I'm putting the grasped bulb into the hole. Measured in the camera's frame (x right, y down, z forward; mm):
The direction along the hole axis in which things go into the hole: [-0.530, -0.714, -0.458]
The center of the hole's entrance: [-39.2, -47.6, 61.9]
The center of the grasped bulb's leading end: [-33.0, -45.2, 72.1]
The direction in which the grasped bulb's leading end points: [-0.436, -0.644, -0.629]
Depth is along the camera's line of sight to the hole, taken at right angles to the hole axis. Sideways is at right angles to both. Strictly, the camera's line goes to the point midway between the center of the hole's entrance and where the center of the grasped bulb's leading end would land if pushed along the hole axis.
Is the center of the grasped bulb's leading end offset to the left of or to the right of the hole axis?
Right

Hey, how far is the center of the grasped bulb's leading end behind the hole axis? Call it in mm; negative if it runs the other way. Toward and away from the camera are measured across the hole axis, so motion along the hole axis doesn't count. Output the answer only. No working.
6

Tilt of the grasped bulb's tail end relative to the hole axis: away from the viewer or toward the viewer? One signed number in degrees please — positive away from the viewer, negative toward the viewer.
12
